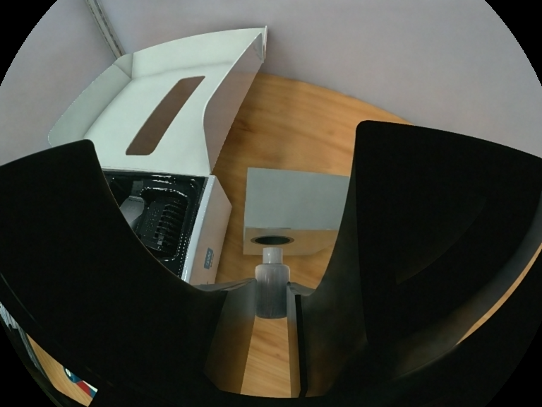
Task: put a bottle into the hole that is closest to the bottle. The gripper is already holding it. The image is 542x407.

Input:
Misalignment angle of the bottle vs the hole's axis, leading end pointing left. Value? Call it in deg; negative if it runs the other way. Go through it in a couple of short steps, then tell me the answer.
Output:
Leading end at [272, 248]
30 mm back along its center line: [272, 298]
If it were straight, that would be at [273, 298]
The difference has a component of 0.7 px left
At about 1.72 px/mm, that's 0.7 / 1.72 = 0.4 mm
Its back end leans asin(0.4 / 30) = 1° that way, so its leading end points right
=> -1
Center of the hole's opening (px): [272, 240]
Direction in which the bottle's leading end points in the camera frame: [0.01, -0.94, 0.34]
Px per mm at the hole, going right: 1.6
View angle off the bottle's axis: 83°
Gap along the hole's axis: 5.7 mm
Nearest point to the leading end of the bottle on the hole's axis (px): [272, 249]
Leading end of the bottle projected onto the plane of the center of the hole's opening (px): [272, 239]
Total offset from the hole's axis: 4.0 mm
